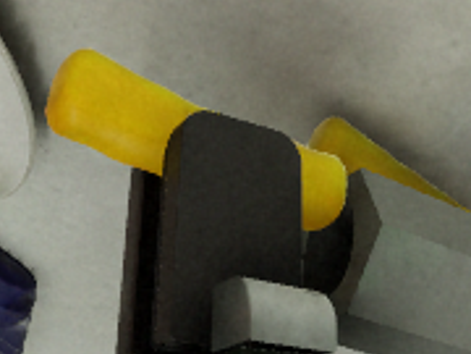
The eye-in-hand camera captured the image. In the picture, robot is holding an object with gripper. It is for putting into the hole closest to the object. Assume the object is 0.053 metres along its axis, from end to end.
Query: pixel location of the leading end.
(334, 197)
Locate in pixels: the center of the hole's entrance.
(327, 250)
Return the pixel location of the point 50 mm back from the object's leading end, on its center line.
(75, 91)
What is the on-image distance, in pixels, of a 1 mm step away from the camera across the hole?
2.8
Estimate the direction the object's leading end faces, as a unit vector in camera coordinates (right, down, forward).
[0.85, 0.39, 0.34]
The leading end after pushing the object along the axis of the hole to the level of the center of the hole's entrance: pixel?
(342, 201)
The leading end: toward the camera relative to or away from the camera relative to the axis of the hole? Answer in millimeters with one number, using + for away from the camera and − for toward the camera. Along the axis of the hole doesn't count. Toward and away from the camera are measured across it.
1
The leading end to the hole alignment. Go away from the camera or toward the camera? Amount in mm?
toward, 1 mm
